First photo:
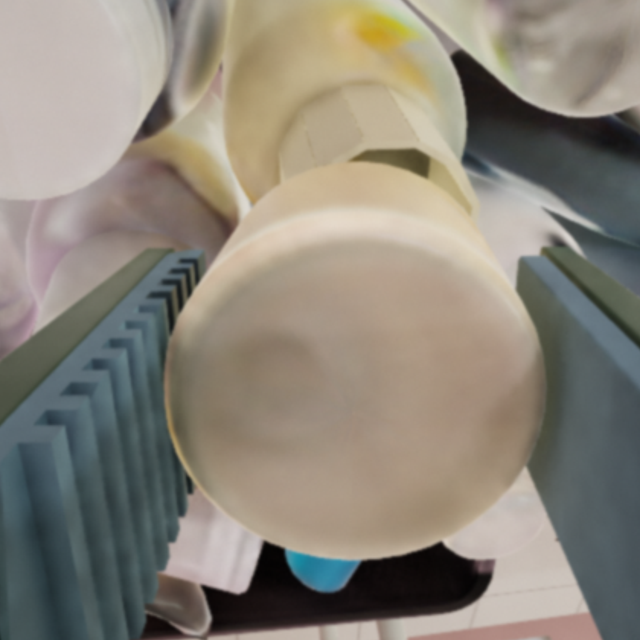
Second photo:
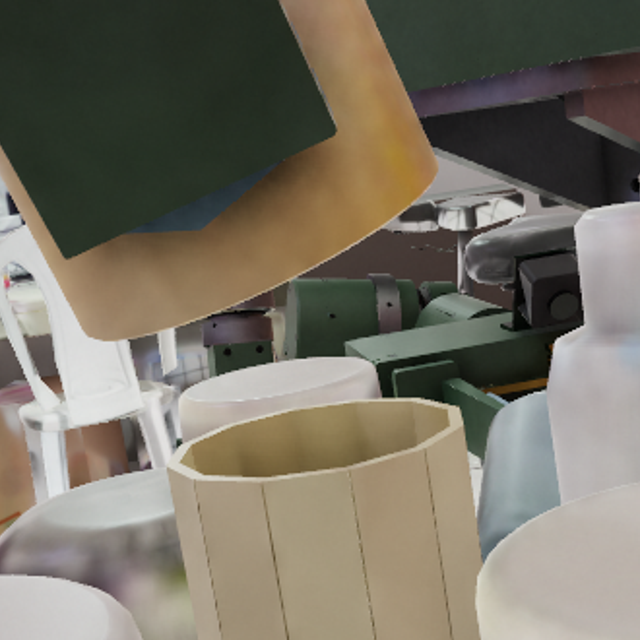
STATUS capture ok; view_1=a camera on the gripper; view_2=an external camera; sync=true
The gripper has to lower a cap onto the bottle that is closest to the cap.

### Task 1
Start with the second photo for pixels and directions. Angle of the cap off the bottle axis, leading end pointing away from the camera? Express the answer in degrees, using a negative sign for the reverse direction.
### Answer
8
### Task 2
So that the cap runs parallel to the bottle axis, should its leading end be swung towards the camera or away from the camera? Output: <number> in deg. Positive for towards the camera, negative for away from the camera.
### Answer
8
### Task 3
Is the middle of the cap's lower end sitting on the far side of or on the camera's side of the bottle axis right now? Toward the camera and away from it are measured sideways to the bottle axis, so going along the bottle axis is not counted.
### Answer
Camera's side
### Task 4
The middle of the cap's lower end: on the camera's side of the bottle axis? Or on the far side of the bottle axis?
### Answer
Camera's side
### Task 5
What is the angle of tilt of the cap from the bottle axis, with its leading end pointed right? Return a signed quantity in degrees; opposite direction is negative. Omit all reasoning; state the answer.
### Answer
16
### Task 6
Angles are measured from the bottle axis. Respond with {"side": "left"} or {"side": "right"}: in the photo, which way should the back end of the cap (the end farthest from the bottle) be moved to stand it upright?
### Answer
{"side": "right"}
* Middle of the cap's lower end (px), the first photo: [357, 300]
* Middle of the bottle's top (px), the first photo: [385, 232]
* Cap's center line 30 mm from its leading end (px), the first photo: [359, 401]
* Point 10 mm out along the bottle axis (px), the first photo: [397, 262]
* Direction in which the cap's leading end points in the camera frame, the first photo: [-0.01, -0.36, 0.93]
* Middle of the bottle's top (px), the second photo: [316, 435]
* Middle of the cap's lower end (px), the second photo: [261, 247]
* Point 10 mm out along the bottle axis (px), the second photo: [302, 349]
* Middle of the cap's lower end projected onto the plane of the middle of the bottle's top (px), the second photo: [295, 457]
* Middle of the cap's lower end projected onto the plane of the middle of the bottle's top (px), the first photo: [336, 226]
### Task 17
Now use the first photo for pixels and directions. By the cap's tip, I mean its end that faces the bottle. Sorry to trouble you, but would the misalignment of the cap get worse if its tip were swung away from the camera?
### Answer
Yes
